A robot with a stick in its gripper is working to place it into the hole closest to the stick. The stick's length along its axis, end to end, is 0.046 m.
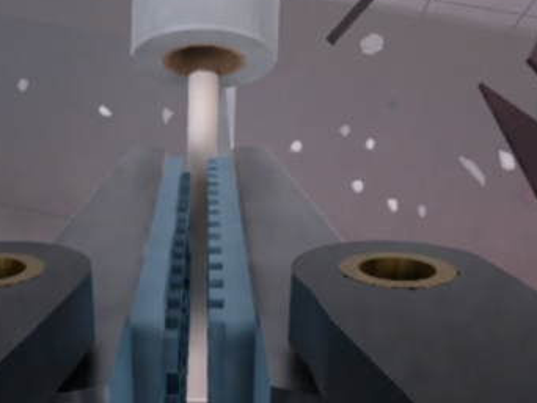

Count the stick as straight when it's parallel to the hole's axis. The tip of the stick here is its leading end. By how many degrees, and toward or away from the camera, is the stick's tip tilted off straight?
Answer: 2 degrees, toward the camera.

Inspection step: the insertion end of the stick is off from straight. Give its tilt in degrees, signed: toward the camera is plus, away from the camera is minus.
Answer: 2°

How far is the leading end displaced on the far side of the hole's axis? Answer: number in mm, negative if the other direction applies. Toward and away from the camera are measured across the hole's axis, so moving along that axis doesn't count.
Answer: 4

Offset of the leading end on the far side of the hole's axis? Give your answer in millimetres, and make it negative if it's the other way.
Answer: 4

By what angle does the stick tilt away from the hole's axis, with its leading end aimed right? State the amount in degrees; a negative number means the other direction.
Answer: -1

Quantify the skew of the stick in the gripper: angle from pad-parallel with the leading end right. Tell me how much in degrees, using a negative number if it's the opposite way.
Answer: 1
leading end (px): (203, 73)
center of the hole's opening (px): (203, 61)
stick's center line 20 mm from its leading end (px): (201, 216)
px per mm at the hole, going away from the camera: 3.1
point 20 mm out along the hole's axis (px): (198, 208)
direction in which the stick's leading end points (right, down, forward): [0.02, -1.00, -0.01]
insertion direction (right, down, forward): [0.03, -1.00, 0.02]

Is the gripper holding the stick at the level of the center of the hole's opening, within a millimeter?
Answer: yes
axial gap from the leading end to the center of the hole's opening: 0 mm
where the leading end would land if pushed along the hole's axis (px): (203, 72)
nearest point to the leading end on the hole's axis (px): (203, 62)
